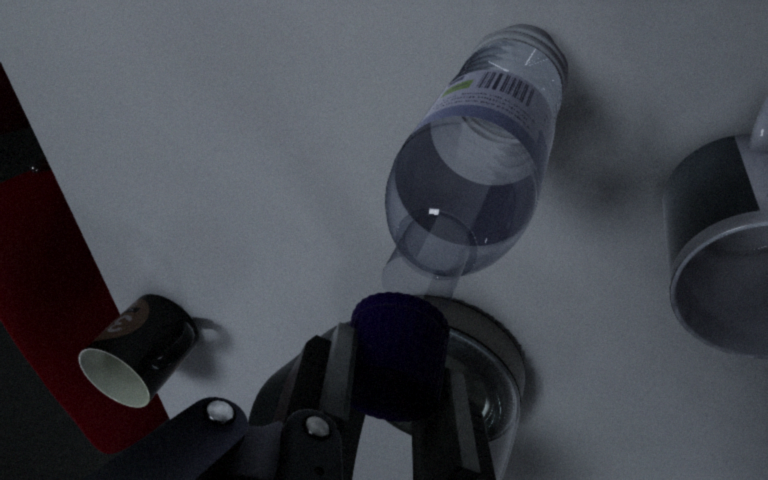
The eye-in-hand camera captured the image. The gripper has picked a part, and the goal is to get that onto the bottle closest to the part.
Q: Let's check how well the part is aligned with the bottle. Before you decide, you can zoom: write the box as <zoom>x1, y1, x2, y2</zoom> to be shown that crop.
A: <zoom>300, 130, 620, 450</zoom>
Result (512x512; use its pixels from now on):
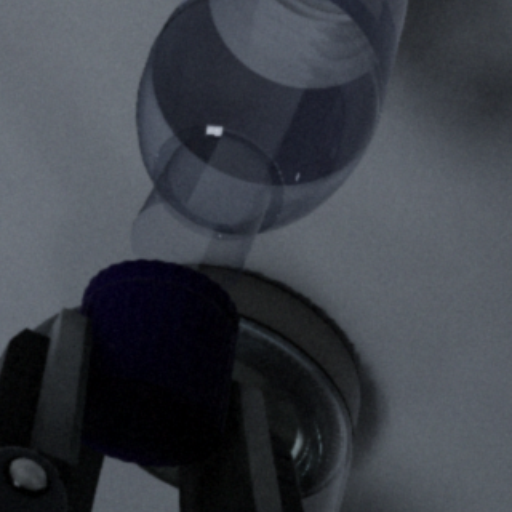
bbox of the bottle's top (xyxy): [151, 129, 284, 241]
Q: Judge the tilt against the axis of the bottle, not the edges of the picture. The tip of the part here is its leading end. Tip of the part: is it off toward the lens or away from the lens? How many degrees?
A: Toward the lens, 6°
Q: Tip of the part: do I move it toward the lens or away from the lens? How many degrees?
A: Away from the lens, 6°
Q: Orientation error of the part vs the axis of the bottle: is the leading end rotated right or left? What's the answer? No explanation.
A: left
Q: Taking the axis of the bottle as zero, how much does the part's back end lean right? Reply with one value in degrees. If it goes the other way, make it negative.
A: +10
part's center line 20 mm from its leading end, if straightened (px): [125, 386]
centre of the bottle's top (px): [216, 187]
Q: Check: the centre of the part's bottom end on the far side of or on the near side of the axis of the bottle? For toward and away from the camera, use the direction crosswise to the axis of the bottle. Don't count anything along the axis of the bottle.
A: near side
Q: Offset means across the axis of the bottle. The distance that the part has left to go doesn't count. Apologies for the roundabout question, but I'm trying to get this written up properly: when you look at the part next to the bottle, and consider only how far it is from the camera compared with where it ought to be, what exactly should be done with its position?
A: Move it farther from the camera
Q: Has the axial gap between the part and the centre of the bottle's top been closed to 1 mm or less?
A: no
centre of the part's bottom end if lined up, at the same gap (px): [155, 314]
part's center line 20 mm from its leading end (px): [141, 400]
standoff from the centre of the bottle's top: 43.1 mm
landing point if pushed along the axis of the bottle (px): [221, 181]
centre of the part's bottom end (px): [161, 308]
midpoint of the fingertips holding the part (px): [134, 393]
